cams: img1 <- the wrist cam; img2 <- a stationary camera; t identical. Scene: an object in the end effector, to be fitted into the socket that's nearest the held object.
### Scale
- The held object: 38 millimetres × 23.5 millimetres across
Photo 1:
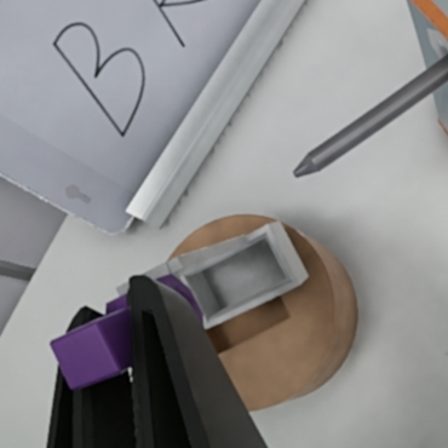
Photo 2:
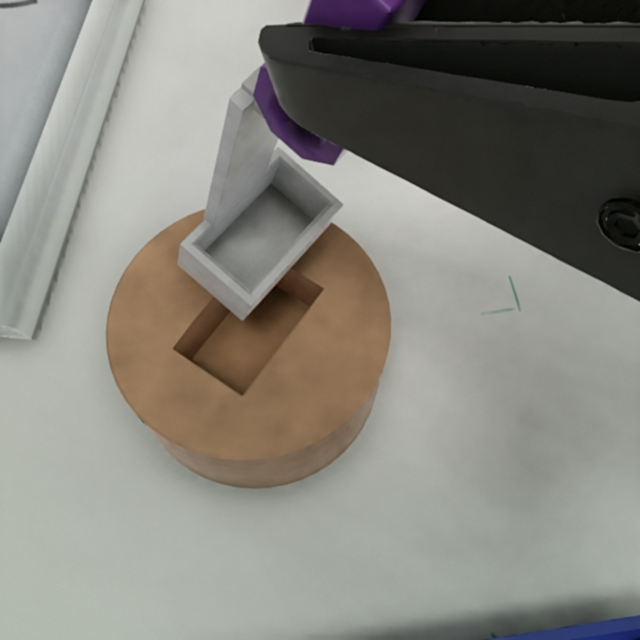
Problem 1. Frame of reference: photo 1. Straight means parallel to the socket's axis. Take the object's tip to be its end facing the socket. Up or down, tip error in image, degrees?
Up 14.8°
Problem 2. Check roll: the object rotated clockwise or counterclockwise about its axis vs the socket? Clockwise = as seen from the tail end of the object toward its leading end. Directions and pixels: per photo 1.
Clockwise
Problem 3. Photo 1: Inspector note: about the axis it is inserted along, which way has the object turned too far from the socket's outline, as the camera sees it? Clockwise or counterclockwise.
clockwise
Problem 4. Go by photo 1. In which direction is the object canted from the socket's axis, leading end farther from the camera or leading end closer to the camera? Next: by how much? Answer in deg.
10.0° farther
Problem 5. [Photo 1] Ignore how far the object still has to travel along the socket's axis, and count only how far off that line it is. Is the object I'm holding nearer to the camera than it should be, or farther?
It's nearer than it should be.
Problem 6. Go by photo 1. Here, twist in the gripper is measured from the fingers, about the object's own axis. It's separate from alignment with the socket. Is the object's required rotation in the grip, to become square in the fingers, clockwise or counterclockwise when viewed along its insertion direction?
Counterclockwise
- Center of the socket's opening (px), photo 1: (234, 312)
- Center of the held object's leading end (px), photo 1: (249, 271)
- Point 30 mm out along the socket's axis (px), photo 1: (196, 307)
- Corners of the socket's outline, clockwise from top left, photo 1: (184, 306), (264, 261), (290, 317), (205, 360)
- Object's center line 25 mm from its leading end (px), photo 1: (227, 283)
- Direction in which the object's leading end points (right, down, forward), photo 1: [0.39, 0.10, 0.92]
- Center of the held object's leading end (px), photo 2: (255, 244)
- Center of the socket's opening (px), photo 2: (249, 317)
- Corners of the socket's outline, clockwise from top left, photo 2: (255, 246), (324, 288), (242, 396), (170, 347)
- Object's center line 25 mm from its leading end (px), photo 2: (271, 209)
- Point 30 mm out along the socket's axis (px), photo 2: (238, 263)
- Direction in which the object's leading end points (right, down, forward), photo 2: [-0.25, 0.23, 0.94]
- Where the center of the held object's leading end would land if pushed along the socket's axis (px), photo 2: (258, 262)
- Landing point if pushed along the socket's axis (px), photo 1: (259, 274)
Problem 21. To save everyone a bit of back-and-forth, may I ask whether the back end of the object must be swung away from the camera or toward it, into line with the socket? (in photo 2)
Away
